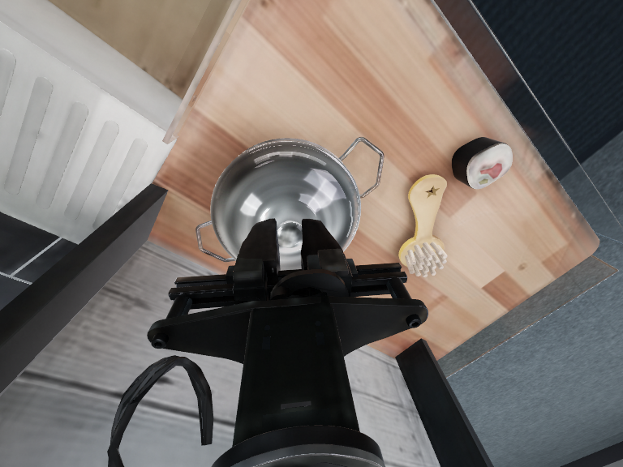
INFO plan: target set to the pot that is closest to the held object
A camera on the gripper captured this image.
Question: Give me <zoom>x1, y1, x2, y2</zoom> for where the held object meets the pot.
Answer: <zoom>170, 60, 440, 330</zoom>
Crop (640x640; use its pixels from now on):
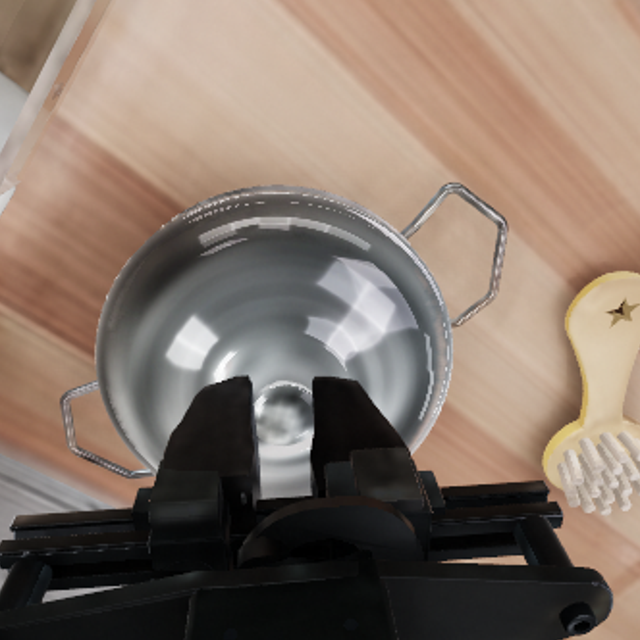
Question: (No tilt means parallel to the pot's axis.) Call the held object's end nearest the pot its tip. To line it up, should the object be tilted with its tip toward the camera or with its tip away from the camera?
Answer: Tilt it 2° with its tip toward the camera.
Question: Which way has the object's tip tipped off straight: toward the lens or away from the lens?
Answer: Away from the lens, by 2°.
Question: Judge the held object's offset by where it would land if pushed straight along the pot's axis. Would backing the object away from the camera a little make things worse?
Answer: No
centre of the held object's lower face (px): [280, 373]
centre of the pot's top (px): [282, 358]
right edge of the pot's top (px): [445, 345]
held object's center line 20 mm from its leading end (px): [285, 411]
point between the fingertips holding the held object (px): [284, 408]
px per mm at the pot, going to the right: 3.5
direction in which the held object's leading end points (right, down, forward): [-0.13, -0.49, 0.86]
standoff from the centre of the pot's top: 17 mm
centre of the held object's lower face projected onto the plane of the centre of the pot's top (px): [278, 346]
